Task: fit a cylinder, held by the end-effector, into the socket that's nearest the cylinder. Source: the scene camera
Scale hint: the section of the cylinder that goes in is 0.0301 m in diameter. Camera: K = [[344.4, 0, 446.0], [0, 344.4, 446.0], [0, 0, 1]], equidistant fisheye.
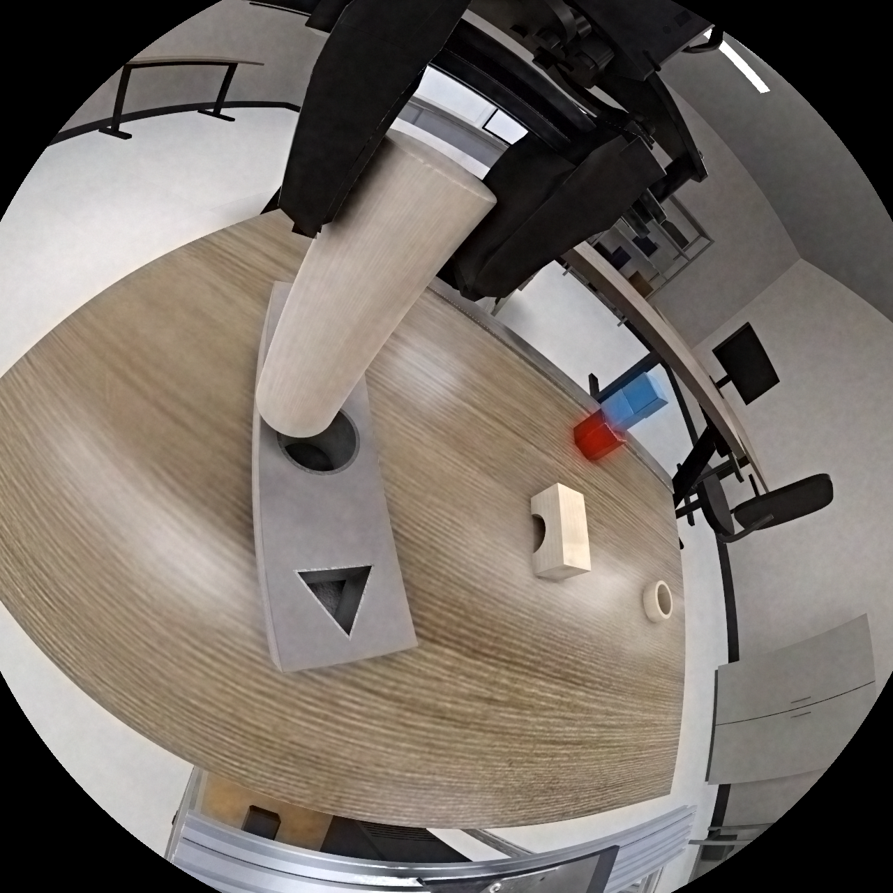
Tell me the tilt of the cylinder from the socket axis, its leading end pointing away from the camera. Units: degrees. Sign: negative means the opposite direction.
-1
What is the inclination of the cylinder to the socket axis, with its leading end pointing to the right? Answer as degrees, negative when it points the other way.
-4
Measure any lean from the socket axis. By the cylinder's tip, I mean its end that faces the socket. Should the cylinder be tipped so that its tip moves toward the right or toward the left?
Its tip should move toward the right.
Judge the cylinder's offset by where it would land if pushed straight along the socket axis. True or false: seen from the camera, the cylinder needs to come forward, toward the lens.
True
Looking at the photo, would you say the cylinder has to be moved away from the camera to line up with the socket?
No
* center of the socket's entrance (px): (319, 435)
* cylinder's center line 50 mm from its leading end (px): (351, 293)
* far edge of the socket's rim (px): (329, 405)
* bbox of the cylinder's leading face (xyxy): [255, 369, 334, 438]
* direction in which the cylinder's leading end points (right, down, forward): [-0.58, 0.46, 0.67]
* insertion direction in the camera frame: [-0.52, 0.48, 0.71]
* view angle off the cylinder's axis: 38°
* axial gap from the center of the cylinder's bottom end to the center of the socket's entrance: 13.0 mm
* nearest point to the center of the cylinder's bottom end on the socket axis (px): (327, 416)
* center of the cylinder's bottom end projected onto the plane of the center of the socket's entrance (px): (289, 421)
